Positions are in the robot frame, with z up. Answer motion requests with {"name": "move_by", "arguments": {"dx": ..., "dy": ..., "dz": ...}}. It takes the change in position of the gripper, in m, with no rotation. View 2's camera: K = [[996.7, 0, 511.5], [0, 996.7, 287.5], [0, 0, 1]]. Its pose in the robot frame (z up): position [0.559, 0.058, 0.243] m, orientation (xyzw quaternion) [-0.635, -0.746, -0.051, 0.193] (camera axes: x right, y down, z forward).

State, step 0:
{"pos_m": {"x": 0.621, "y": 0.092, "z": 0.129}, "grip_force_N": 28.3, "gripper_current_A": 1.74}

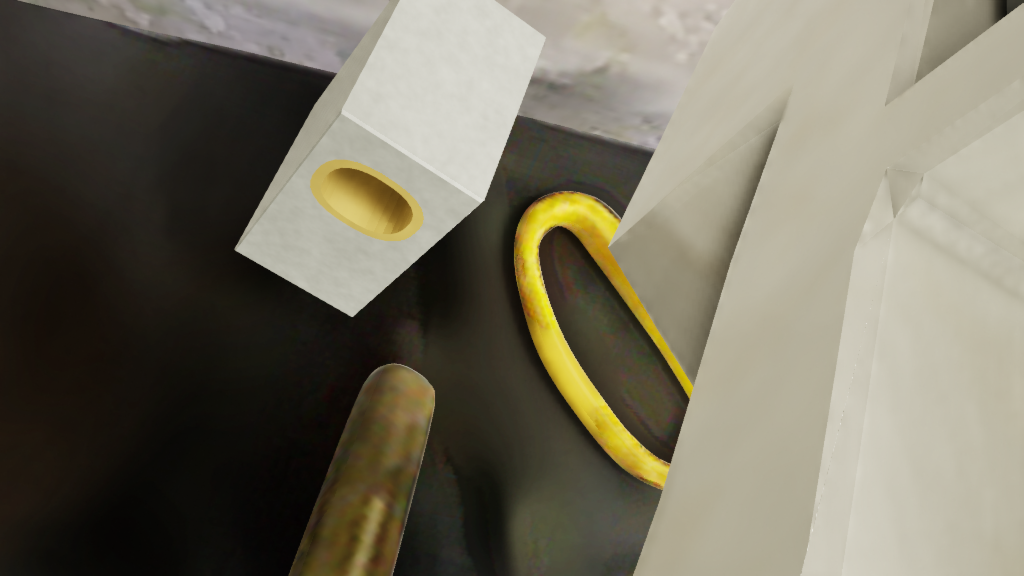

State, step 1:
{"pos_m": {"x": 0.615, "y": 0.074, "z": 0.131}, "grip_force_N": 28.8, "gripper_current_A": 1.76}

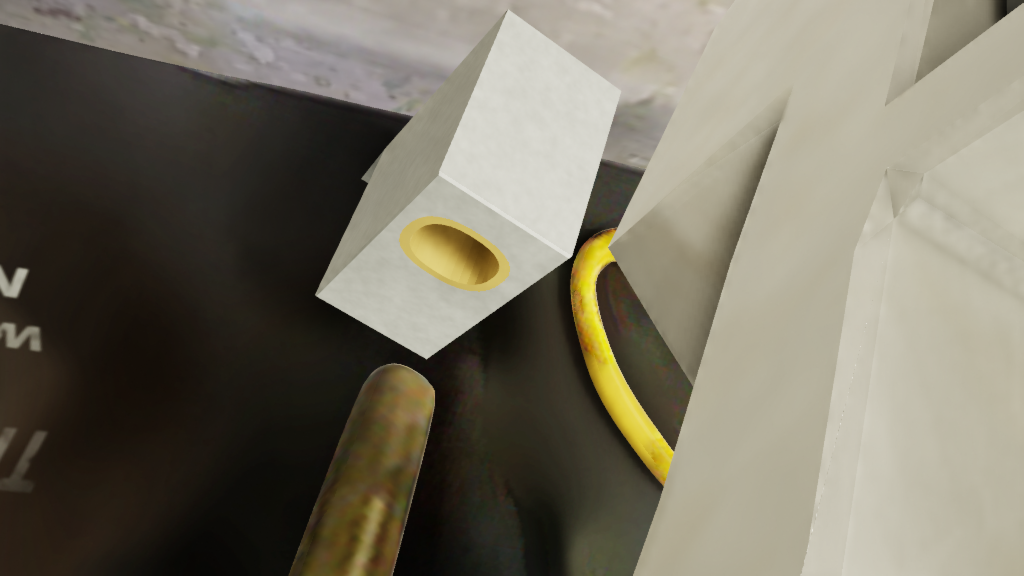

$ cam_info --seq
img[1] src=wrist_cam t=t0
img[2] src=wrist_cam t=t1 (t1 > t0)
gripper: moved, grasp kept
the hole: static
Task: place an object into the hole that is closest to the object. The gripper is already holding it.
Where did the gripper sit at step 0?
{"x": 0.621, "y": 0.092, "z": 0.129}
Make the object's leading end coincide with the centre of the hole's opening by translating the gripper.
{"name": "move_by", "arguments": {"dx": -0.025, "dy": 0.008, "dz": -0.006}}
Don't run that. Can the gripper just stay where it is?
{"name": "move_by", "arguments": {"dx": 0.000, "dy": 0.000, "dz": 0.000}}
